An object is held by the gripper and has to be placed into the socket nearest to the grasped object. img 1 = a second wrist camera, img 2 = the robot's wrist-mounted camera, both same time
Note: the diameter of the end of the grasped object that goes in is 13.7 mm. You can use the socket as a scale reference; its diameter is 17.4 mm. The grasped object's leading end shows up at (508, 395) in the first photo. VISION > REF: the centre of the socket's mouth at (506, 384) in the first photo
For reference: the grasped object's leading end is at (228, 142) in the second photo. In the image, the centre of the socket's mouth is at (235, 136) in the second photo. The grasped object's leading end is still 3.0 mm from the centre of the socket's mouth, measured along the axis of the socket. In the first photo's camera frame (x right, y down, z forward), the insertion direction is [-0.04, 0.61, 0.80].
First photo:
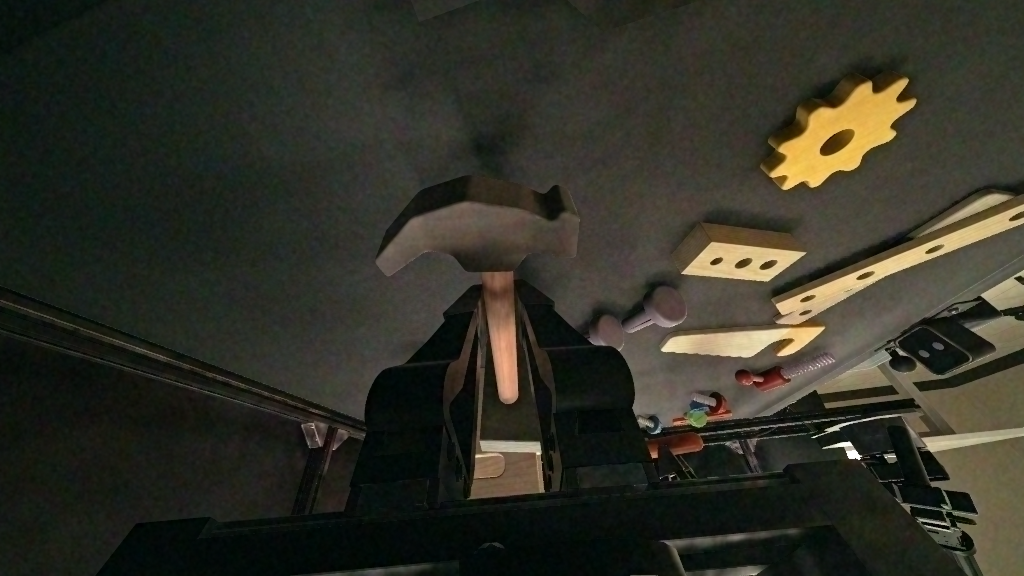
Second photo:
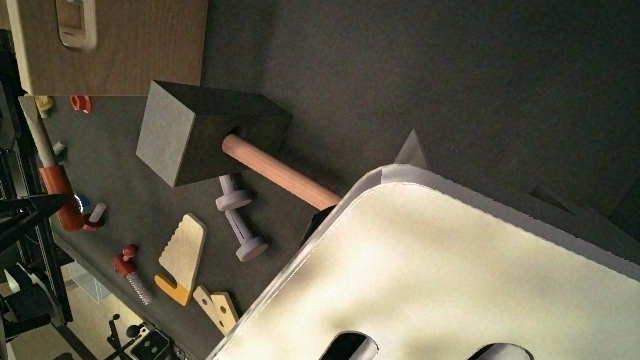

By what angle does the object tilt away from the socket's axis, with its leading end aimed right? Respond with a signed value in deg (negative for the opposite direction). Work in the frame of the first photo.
4
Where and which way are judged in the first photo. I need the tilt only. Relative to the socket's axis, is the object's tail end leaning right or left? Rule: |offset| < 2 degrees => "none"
left
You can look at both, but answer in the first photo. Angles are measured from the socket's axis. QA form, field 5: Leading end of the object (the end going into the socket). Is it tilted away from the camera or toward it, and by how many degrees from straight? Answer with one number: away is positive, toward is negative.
-6°
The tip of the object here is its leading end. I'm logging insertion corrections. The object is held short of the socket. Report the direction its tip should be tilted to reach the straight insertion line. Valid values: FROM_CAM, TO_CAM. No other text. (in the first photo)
FROM_CAM
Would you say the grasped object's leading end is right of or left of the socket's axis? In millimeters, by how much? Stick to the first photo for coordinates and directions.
right, 1.9 mm
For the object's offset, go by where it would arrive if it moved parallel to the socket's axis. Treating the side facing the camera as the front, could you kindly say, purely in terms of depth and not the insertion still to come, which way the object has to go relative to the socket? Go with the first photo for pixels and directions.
Toward the back
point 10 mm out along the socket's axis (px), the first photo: (506, 379)
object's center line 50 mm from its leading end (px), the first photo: (504, 357)
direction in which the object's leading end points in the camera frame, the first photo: [0.03, 0.69, 0.72]
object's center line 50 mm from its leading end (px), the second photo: (291, 179)
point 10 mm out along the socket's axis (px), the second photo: (245, 144)
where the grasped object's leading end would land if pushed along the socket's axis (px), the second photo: (225, 139)
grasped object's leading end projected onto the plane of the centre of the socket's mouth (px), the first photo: (508, 396)
